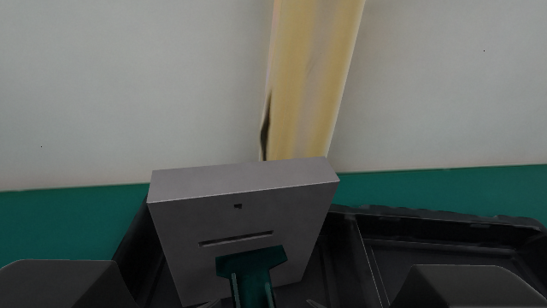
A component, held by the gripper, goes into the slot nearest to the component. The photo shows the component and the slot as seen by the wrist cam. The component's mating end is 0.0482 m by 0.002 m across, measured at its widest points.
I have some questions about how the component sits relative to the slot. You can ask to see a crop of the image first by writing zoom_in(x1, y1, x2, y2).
zoom_in(150, 138, 320, 308)
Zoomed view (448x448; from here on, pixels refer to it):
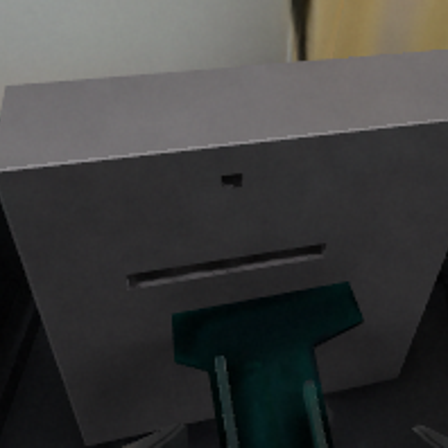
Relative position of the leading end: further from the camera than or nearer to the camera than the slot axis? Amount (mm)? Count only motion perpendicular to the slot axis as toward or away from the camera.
further, 4.4 mm
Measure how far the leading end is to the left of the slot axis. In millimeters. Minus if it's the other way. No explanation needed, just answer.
-7.0
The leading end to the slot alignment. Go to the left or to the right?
left
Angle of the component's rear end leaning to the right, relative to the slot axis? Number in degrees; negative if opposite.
0
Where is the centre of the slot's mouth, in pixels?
(230,265)
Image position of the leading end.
(262,296)
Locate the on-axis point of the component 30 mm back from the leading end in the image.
(285,416)
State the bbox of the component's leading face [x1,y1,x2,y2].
[171, 276, 347, 317]
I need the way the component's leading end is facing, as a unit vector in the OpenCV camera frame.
[-0.25, -0.64, 0.73]
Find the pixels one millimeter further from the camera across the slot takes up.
2.0
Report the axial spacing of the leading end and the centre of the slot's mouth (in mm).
8.5 mm
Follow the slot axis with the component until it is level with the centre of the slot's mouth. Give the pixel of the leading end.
(257,268)
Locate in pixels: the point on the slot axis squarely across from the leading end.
(234,294)
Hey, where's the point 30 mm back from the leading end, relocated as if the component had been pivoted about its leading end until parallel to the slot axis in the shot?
(283,416)
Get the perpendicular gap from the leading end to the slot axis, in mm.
8.3 mm
